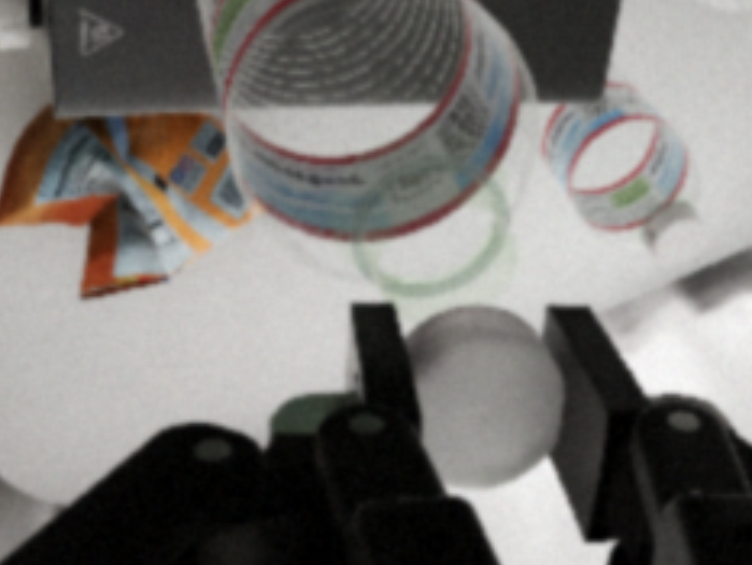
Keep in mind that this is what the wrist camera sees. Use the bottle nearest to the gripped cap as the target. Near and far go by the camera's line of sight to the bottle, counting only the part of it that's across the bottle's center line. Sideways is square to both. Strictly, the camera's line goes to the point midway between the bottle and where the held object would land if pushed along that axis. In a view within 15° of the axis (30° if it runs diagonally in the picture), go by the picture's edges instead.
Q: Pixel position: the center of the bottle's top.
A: (431, 232)

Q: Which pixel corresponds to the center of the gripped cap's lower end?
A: (470, 386)

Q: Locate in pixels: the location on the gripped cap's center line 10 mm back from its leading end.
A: (481, 412)

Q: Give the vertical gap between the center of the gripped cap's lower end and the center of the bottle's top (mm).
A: 25.6 mm

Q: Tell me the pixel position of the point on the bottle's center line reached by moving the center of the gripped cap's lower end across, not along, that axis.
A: (473, 324)

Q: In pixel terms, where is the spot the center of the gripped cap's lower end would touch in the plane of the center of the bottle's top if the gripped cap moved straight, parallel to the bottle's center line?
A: (431, 291)

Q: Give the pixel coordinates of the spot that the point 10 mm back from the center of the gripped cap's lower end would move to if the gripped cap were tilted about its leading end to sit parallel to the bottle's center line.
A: (487, 429)

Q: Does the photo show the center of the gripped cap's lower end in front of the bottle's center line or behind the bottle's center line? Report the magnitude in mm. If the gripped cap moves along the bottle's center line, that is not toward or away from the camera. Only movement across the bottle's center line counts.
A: Behind, 11.9 mm

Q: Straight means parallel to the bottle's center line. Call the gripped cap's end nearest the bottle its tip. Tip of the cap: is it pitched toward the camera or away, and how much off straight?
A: Away, 20°

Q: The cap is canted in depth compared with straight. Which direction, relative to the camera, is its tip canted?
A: Away from the camera
